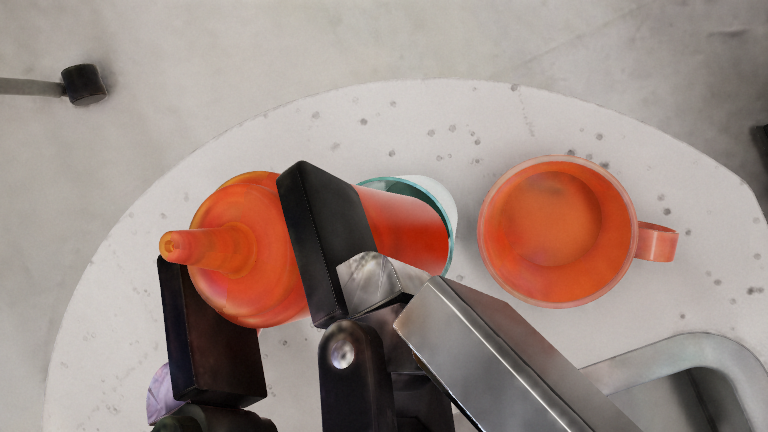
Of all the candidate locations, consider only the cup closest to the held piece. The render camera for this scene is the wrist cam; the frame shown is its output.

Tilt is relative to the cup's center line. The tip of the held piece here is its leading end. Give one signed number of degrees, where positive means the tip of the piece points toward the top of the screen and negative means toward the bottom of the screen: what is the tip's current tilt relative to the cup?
-6
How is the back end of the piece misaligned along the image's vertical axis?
Tilted up
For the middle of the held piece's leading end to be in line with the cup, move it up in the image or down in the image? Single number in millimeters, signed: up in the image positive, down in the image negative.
-1.0
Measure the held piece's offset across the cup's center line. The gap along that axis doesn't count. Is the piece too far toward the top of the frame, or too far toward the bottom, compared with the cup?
Too far toward the top
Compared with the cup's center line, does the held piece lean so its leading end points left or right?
Right
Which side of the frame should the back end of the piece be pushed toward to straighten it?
Right
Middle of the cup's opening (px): x=386, y=244
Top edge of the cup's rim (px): x=386, y=178
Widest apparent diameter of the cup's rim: 127 px
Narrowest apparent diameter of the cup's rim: 124 px
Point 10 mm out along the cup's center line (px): x=379, y=249
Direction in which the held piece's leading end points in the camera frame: [0.36, -0.02, 0.93]
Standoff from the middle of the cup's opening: 6.2 mm
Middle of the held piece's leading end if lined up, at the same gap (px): x=382, y=247
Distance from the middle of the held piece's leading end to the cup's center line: 7.0 mm
